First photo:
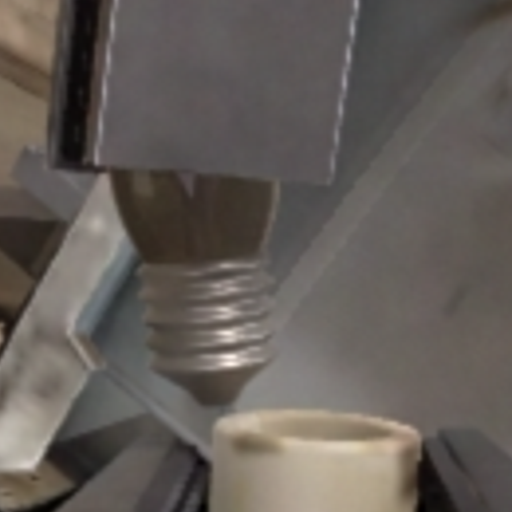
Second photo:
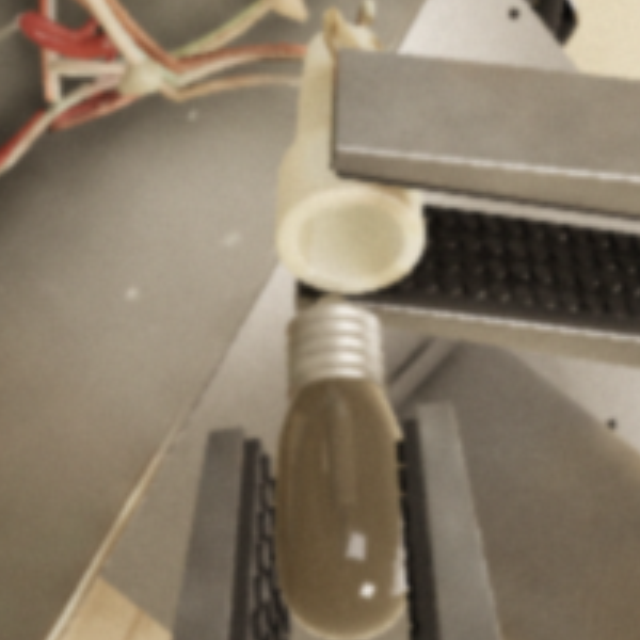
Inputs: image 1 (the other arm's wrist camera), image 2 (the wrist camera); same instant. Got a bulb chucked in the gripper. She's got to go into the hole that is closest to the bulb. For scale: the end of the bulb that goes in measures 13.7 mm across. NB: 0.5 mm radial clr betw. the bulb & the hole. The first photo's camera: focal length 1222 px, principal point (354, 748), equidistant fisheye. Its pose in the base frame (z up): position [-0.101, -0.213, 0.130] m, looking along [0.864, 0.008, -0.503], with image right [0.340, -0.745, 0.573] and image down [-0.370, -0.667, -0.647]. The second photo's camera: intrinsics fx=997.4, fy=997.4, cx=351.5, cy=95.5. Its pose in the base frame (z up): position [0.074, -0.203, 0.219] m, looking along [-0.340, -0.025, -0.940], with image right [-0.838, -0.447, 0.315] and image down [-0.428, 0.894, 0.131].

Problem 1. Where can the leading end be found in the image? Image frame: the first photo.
(218, 404)
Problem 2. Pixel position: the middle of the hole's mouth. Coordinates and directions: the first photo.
(317, 425)
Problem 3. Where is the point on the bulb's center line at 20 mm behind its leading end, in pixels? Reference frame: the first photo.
(199, 214)
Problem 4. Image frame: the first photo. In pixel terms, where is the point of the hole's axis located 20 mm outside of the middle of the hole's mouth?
(330, 233)
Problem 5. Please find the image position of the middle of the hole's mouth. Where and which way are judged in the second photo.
(349, 244)
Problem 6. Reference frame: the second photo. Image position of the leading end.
(331, 300)
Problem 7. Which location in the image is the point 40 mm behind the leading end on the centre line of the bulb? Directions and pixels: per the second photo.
(348, 585)
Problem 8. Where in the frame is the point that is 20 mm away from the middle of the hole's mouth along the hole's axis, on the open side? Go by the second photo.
(352, 357)
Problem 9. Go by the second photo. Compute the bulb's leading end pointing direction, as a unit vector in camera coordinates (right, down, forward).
[-0.07, -0.71, 0.70]
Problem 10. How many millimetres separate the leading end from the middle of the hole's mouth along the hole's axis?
1.6 mm
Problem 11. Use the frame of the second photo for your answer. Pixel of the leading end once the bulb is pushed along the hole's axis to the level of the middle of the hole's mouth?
(331, 292)
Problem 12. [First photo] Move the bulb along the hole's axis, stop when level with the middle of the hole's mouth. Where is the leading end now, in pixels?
(217, 419)
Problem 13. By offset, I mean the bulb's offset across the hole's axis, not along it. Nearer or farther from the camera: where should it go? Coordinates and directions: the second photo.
nearer
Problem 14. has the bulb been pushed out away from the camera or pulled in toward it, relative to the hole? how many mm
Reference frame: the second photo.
pushed out away from the camera, 10.0 mm
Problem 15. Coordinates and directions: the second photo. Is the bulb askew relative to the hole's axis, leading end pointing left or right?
Left
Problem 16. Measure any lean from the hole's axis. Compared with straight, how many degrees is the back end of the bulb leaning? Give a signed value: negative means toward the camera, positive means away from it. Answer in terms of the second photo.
+9°
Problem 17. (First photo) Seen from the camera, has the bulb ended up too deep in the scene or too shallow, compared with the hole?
Too deep
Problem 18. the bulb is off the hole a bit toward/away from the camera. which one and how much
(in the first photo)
away, 1.1 mm
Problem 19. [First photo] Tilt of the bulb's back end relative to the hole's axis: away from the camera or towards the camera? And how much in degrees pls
Towards, 4°
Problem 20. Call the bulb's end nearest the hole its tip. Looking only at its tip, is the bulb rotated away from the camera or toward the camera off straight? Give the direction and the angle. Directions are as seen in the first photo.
Away from the camera, 4°
